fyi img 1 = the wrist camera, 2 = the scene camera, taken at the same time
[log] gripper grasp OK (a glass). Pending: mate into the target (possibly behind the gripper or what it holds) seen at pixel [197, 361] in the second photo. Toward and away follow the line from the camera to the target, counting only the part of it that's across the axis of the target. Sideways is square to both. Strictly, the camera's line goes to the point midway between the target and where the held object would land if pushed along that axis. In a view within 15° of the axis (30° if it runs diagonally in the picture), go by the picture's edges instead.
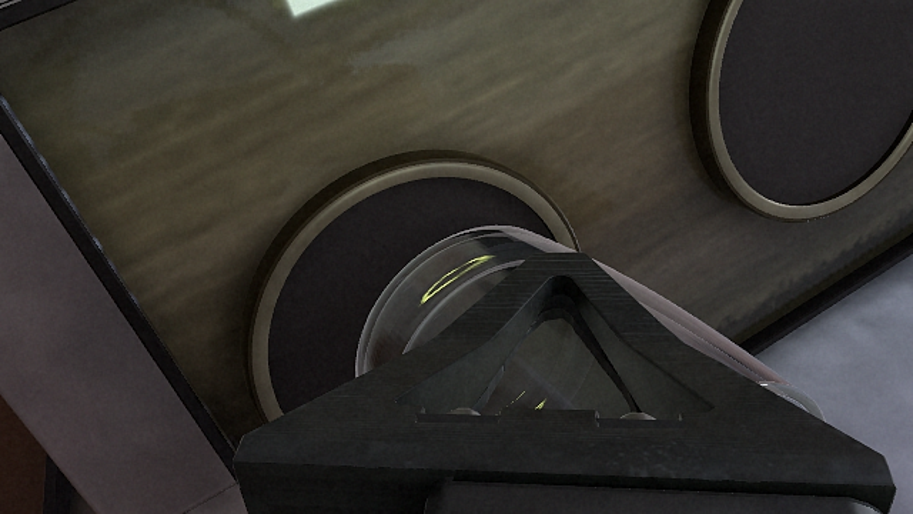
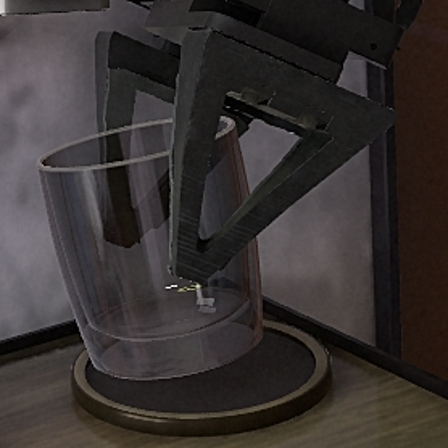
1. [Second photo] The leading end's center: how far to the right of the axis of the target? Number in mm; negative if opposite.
-7
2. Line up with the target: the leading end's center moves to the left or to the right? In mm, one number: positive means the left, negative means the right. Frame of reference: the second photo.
-7
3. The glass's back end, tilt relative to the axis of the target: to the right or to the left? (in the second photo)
Left
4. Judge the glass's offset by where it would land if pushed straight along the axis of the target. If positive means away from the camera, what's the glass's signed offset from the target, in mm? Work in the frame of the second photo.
-2 mm
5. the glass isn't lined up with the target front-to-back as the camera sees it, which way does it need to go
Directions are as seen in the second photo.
back, away from the camera
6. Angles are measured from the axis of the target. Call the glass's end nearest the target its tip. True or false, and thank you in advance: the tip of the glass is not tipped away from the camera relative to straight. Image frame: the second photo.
True
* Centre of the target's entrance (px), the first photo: (431, 335)
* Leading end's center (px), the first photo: (468, 337)
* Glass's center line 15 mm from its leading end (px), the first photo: (499, 368)
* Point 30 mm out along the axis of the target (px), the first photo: (481, 391)
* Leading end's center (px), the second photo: (176, 349)
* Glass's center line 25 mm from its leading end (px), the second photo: (163, 284)
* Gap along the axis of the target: 6 mm
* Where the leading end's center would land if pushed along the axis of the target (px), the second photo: (178, 365)
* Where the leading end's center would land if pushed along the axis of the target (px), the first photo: (457, 326)
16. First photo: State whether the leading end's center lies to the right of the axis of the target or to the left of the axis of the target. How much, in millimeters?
6 mm right
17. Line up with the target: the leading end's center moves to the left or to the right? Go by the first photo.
Left
